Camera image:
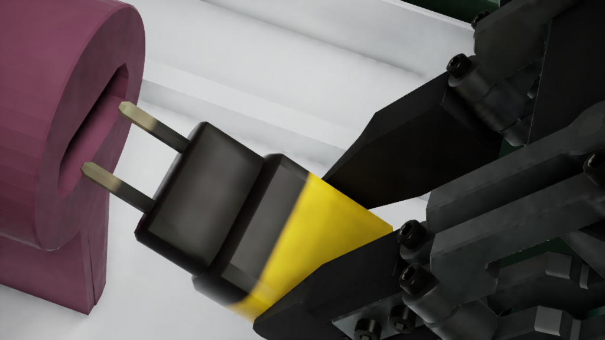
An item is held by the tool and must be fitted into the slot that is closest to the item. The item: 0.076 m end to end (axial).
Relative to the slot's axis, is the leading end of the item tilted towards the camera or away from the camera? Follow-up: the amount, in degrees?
Towards, 21°
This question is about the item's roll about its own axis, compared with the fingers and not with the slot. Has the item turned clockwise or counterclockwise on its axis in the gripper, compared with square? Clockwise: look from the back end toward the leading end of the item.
Counterclockwise
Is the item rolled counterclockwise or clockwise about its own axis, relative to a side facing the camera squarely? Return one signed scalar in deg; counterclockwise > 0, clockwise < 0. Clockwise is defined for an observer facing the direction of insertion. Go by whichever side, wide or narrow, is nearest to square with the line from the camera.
-21
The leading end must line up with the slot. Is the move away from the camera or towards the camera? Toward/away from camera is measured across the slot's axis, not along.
Away
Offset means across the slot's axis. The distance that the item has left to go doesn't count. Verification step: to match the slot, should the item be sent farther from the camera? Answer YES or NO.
YES
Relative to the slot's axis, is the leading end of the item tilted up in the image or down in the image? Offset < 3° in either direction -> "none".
Up
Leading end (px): [101, 134]
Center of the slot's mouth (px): [94, 129]
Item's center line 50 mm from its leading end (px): [272, 242]
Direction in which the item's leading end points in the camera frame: [-0.81, -0.53, -0.26]
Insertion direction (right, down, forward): [-0.94, -0.32, 0.08]
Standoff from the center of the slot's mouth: 0.003 m
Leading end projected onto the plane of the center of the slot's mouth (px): [91, 131]
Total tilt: 25°
